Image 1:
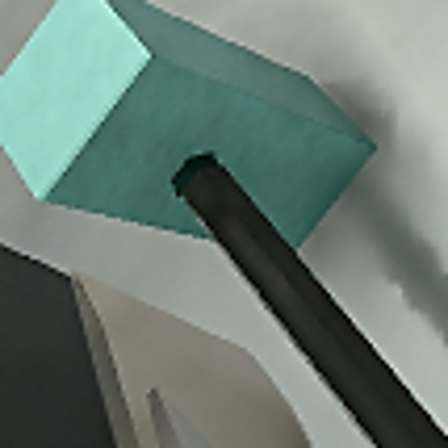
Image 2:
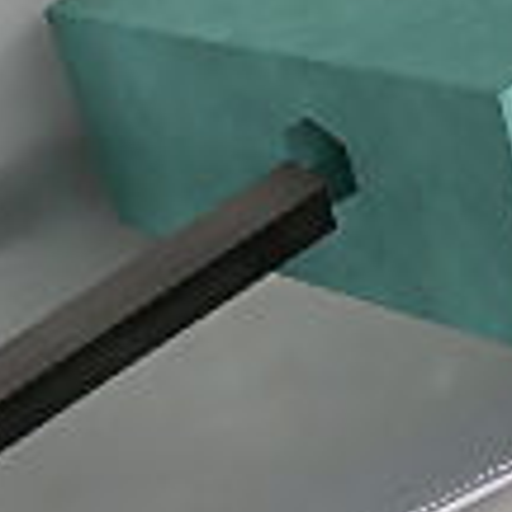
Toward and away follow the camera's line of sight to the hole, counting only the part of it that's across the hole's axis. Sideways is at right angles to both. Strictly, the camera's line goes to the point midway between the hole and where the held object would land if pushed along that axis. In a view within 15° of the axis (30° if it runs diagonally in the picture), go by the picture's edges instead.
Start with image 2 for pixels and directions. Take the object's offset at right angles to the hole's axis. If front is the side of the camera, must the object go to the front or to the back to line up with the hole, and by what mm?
To the back, 1.7 mm.
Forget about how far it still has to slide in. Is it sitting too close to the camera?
Yes
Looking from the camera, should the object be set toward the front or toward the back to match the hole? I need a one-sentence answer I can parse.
It should be set toward the back.
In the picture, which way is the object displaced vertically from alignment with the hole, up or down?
Down
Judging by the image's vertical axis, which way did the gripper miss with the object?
Down
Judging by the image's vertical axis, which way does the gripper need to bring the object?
Up
